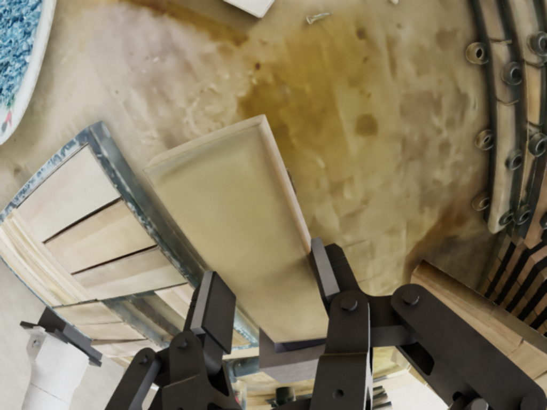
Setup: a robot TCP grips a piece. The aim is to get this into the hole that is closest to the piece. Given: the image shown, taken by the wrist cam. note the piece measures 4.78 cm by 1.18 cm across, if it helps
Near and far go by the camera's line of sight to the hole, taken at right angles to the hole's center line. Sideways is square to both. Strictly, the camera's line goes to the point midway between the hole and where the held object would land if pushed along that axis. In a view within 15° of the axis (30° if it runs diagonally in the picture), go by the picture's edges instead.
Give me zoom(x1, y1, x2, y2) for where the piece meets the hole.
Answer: zoom(90, 120, 380, 410)
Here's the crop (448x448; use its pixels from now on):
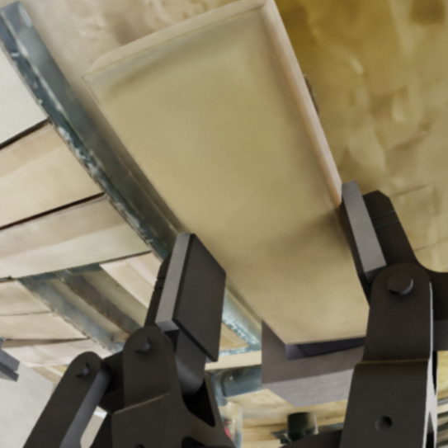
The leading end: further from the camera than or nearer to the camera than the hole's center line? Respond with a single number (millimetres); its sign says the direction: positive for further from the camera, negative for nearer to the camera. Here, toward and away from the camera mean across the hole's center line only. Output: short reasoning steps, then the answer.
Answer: Leading end at (334, 329), hole at (338, 336)
Gap along the axis ≈ 3.1 mm
Pushed straight in, it lands at (336, 331)
Its miss has a component of 4.7 px further from the camera
Scale that way ≈ 1.85 px/mm
Offset = 4.7 / 1.85 = 2.5 mm
So: 2.5
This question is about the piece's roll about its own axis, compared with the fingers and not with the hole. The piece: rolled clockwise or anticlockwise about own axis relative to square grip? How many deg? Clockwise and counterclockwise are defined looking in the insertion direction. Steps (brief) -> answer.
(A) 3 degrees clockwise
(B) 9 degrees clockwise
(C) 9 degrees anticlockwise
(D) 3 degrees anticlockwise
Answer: Across its leading end, its midline runs from (285, 334) to (386, 321)
Square in the fingers, that would run from (285, 341) to (385, 314)
So it's rolled about 9° clockwise
So: B
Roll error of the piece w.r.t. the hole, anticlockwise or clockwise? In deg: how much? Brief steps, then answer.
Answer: Across its leading end, its midline runs from (285, 334) to (386, 321)
Matched to the hole, that would run from (285, 338) to (385, 317)
So it's rolled about 6° clockwise
So: clockwise, 6 degrees
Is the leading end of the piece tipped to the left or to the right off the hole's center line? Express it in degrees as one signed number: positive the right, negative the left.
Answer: -1
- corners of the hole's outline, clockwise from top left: (284, 332), (390, 307), (396, 337), (285, 361)
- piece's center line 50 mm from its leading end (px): (301, 275)
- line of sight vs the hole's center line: 27 degrees
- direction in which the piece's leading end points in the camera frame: [0.33, 0.77, 0.54]
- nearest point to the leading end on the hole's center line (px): (336, 333)
